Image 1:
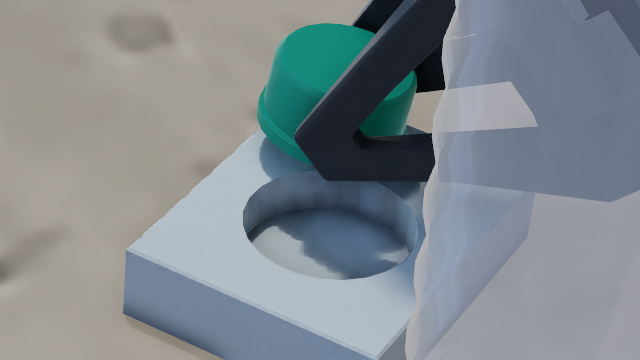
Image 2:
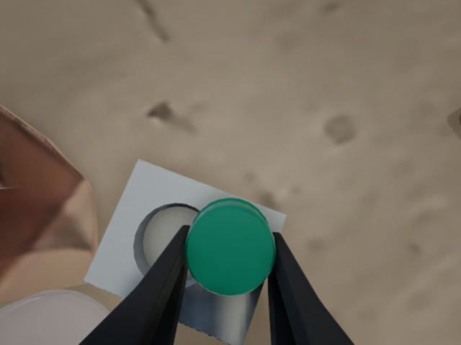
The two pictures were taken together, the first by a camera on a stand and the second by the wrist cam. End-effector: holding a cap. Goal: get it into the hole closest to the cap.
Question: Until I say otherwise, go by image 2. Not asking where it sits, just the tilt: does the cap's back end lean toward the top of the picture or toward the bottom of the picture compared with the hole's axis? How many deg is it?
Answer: Down, 7.5°
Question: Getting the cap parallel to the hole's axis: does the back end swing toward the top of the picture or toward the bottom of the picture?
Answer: Up
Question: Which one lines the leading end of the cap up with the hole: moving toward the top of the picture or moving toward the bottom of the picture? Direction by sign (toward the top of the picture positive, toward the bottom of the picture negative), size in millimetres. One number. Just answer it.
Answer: -5
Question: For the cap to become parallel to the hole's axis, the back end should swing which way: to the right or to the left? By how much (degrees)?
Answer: Left, 1.0°
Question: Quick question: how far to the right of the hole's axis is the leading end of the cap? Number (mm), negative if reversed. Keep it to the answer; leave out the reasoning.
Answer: 28
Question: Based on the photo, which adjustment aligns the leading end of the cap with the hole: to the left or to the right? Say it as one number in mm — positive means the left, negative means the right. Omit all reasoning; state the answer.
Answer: 28
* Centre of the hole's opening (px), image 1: (330, 223)
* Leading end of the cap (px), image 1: (330, 124)
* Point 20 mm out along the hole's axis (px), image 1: (338, 155)
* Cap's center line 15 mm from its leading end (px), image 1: (344, 75)
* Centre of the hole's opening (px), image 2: (174, 245)
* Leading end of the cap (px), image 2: (230, 237)
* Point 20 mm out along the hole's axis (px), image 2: (161, 254)
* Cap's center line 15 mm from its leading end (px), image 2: (230, 248)
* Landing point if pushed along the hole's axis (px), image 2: (230, 234)
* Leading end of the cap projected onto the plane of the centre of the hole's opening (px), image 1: (327, 152)
